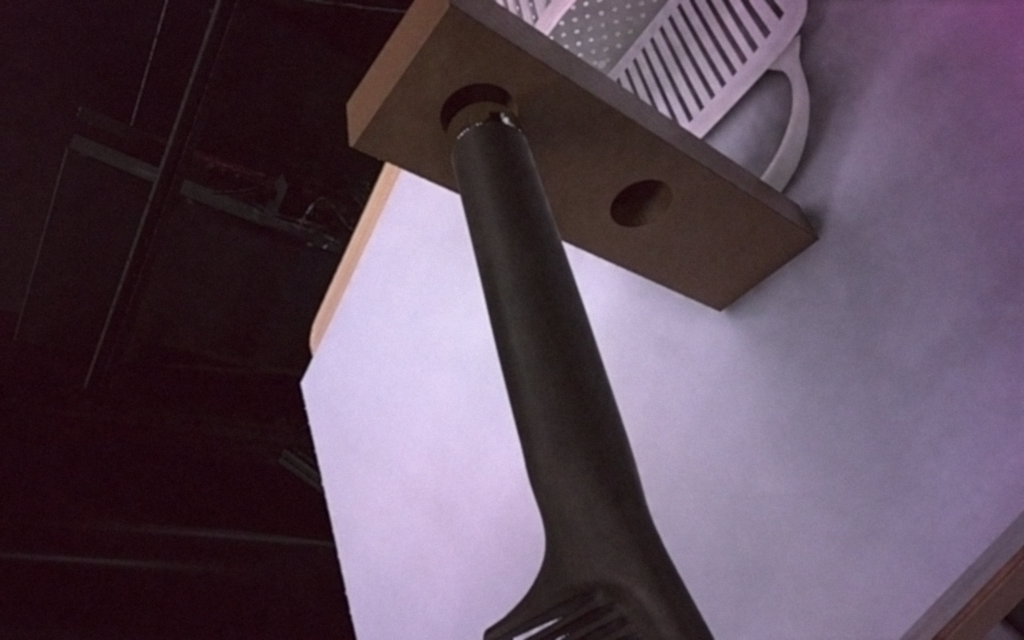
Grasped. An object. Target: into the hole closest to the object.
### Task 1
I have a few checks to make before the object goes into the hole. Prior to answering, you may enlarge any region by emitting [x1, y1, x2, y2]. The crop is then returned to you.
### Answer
[320, 40, 670, 390]
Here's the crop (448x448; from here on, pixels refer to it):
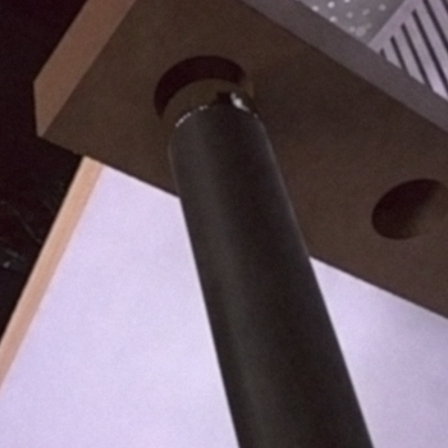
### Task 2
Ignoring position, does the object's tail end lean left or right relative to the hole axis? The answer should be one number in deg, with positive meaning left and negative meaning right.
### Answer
0
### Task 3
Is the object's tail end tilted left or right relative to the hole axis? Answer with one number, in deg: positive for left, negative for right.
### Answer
0
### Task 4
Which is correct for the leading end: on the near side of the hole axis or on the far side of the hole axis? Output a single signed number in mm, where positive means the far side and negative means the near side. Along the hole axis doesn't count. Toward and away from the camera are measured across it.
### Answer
-1.8
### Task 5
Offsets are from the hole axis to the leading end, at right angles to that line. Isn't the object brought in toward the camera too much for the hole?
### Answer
Yes
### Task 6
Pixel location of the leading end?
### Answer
(208, 115)
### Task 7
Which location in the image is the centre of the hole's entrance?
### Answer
(203, 98)
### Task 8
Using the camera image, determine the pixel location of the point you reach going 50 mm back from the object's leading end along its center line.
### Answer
(258, 308)
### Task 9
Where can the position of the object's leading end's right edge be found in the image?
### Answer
(254, 103)
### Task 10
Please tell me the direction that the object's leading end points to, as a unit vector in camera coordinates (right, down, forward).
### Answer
[-0.19, -0.79, 0.58]
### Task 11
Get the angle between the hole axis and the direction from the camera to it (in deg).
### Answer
37°
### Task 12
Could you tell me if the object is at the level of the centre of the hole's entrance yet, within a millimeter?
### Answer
no
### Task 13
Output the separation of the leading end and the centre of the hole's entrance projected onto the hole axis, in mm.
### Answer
8.0 mm
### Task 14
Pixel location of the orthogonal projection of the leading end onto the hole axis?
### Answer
(210, 123)
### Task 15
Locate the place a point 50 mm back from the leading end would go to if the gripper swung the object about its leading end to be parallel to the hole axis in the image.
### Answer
(256, 306)
